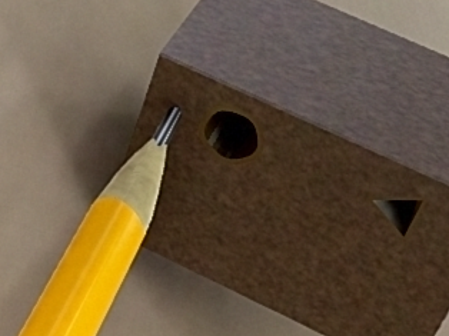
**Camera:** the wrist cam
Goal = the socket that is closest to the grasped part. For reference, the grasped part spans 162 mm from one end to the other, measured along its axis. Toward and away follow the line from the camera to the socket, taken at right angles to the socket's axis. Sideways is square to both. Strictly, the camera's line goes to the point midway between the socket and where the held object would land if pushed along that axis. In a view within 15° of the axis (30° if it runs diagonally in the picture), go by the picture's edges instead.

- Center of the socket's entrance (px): [231, 135]
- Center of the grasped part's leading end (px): [177, 108]
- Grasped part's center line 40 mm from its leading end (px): [75, 301]
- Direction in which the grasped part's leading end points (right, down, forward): [0.36, -0.49, 0.80]
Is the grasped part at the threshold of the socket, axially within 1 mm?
Yes
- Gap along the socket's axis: 0.4 mm
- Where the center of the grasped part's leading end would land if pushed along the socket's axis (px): [178, 107]
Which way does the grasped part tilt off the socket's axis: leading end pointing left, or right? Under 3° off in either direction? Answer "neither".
Left
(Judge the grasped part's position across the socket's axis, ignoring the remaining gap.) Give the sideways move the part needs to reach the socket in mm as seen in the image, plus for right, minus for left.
+7.8 mm
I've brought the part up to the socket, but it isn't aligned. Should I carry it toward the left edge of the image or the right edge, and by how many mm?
The right edge, 7.8 mm
